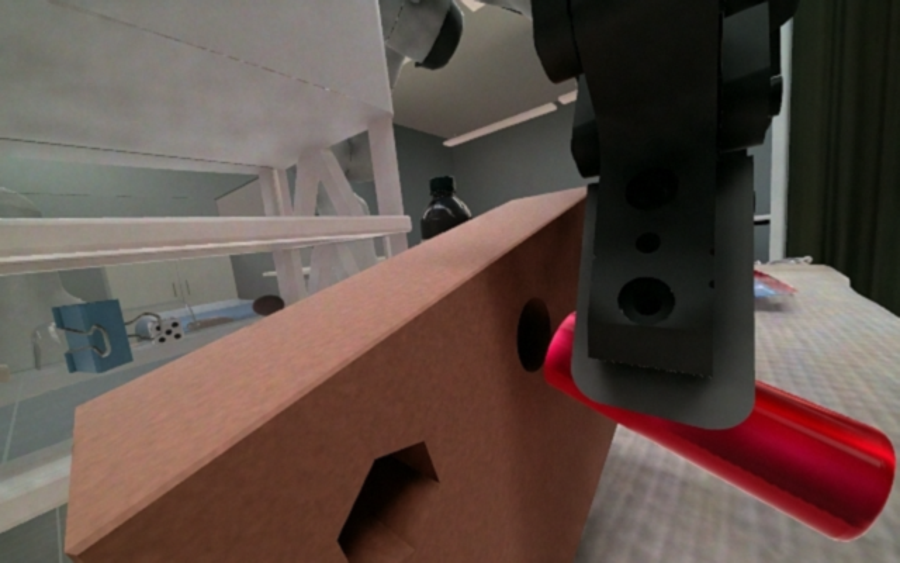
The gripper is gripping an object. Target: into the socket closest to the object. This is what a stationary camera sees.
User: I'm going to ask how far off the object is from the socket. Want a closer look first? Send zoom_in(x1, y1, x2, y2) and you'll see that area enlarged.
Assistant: zoom_in(390, 53, 900, 563)
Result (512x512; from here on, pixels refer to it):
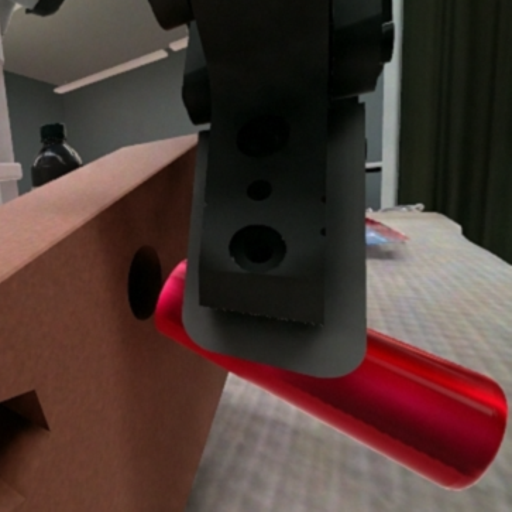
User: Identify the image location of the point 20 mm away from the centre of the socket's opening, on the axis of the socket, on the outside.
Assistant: (240, 293)
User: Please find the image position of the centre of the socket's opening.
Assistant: (146, 282)
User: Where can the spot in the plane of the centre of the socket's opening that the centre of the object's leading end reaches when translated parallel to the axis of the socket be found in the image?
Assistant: (139, 289)
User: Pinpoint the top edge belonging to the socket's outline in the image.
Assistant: (149, 244)
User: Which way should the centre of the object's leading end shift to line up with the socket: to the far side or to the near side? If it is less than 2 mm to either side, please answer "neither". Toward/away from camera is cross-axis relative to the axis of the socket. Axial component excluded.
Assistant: Far side
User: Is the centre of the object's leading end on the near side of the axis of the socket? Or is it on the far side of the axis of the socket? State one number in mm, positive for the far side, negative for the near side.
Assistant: -3.2
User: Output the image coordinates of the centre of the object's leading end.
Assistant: (176, 295)
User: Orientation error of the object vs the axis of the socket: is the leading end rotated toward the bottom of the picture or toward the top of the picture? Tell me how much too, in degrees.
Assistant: 18 degrees up
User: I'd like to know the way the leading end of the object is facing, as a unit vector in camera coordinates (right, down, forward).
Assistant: [-0.69, -0.30, 0.66]
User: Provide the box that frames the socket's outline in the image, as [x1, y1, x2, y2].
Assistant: [127, 244, 161, 320]
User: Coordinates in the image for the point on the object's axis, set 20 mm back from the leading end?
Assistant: (284, 346)
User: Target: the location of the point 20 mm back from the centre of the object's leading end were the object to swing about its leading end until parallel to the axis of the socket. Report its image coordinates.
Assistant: (291, 311)
